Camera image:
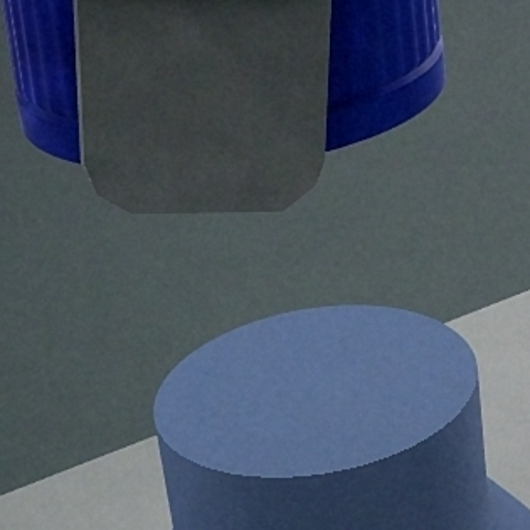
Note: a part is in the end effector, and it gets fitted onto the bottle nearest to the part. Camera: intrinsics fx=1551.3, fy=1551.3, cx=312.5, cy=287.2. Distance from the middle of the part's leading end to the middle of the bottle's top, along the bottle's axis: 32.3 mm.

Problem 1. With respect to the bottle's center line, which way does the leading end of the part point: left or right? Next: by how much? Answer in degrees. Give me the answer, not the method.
Left, 2.1°
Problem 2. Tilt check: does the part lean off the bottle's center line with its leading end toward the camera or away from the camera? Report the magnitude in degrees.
Toward, 0.8°
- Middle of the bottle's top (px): (316, 382)
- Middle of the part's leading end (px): (233, 95)
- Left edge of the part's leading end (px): (21, 119)
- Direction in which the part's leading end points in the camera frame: [0.09, 0.90, 0.43]
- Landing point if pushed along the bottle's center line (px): (279, 387)
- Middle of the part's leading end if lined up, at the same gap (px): (273, 90)
